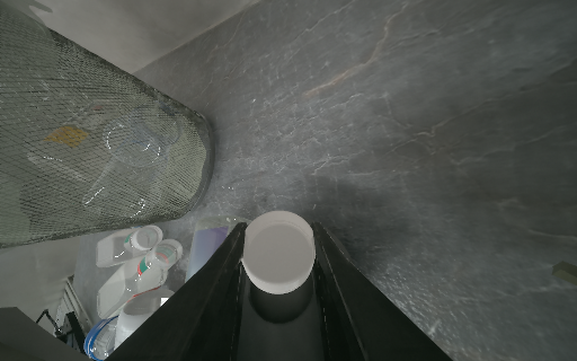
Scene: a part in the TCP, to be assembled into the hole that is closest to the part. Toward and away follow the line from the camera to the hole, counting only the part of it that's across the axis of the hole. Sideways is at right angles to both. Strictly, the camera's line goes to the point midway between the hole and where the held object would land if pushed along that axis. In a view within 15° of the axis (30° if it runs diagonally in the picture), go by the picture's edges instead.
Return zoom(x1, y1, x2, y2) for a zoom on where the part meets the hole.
zoom(180, 171, 370, 361)
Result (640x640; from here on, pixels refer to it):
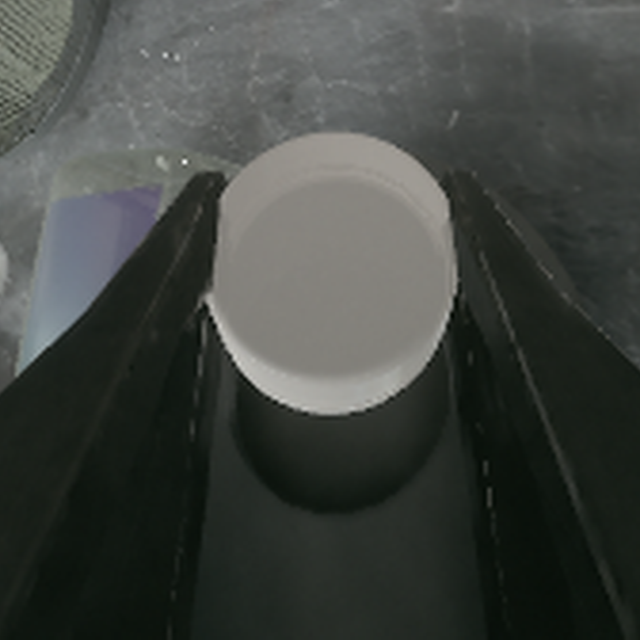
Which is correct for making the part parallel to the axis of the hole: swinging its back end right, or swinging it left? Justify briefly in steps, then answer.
Leading end at (334, 277)
10 mm back along its center line: (333, 254)
If it were straight, that would be at (327, 253)
The difference has a component of 4.9 px right
At about 6.35 px/mm, that's 4.9 / 6.35 = 0.8 mm
Its back end leans asin(0.8 / 10) = 5° that way, so its leading end points left
So: left
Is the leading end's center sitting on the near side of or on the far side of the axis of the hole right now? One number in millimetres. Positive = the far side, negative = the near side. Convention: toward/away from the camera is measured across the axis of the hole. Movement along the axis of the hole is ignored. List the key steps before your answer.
Leading end at (334, 277), hole at (337, 367)
Gap along the axis ≈ 24.5 mm
Pushed straight in, it lands at (347, 323)
Its miss has a component of 36.2 px to the far side
Scale that way ≈ 5.39 px/mm
Offset = 36.2 / 5.39 = 6.7 mm
So: +6.7
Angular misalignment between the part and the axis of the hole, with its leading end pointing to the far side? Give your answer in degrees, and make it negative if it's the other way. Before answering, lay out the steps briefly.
If it were straight, the part would be seen about 22° from end-on
It's seen about 21° from end-on
Its back end leans 22 - 21 = 1° to the near side, so its leading end points to the far side
So: +1
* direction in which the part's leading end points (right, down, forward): [-0.01, 0.69, 0.73]
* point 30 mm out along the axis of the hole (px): (317, 315)
